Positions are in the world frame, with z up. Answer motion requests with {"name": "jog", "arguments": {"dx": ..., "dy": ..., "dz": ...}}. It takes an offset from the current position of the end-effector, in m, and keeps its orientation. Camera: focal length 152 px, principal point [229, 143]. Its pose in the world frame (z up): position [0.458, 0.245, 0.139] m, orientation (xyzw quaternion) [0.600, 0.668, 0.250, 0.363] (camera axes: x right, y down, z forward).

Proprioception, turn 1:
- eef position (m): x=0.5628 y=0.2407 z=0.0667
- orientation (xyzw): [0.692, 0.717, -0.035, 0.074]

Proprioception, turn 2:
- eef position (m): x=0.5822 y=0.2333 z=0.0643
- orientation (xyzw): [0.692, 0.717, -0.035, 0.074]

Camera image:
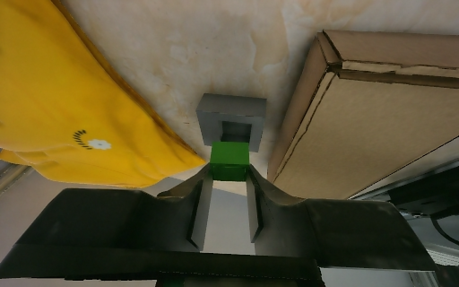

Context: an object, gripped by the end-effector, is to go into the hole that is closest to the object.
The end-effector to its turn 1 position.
{"name": "jog", "arguments": {"dx": -0.0194, "dy": 0.0074, "dz": 0.0024}}

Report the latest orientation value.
[0.692, 0.717, -0.035, 0.074]

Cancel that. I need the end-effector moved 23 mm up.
{"name": "jog", "arguments": {"dx": 0.0000, "dy": 0.0000, "dz": 0.0230}}
